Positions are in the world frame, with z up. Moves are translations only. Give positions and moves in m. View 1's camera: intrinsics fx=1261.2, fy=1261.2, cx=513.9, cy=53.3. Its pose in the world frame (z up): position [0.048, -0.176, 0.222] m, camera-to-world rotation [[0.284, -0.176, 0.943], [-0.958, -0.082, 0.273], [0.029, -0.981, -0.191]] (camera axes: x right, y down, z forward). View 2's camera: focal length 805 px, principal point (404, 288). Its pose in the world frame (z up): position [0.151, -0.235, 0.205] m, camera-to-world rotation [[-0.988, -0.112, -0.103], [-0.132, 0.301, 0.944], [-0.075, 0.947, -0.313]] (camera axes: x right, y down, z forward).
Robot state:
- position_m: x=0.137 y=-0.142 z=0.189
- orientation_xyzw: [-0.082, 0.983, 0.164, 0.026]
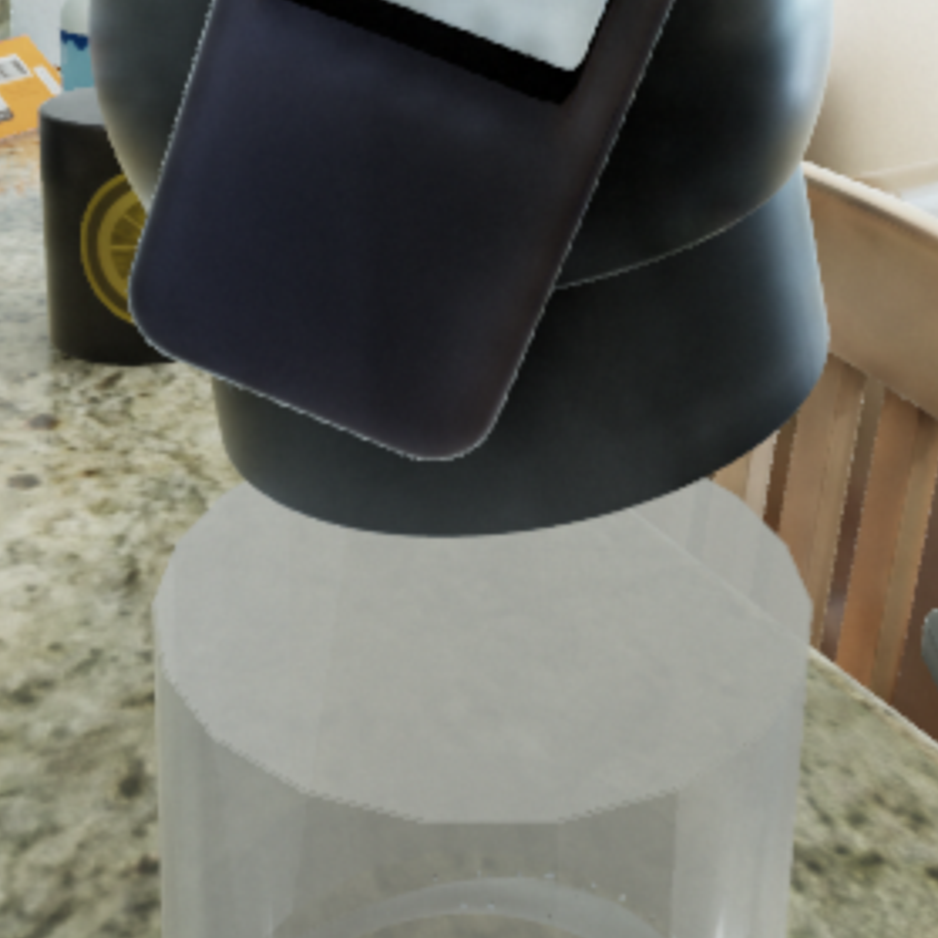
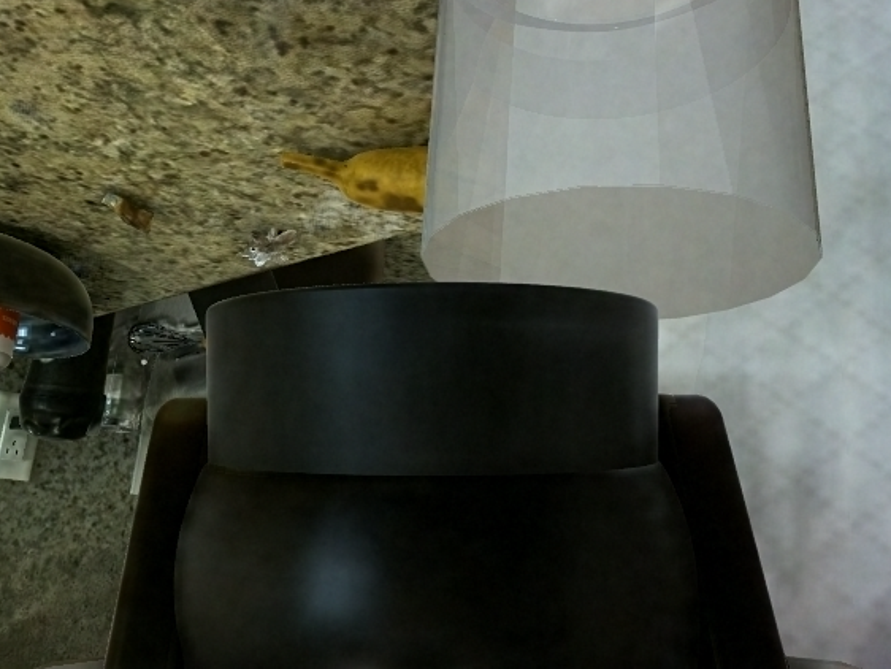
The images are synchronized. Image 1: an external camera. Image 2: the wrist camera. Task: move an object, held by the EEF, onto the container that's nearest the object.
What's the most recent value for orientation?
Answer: [-0.082, 0.983, 0.164, 0.026]
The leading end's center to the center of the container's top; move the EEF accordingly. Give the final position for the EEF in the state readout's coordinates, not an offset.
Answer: x=0.118 y=-0.145 z=0.182
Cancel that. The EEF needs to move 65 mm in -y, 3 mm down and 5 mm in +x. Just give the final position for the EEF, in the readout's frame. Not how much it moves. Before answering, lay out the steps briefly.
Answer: Now at x=0.137 y=-0.142 z=0.189
Move by x=0.005 y=-0.065 z=-0.003
x: 0.137 + 0.005 = 0.142
y: -0.142 - 0.065 = -0.207
z: 0.189 - 0.003 = 0.186
Answer: x=0.142 y=-0.207 z=0.186
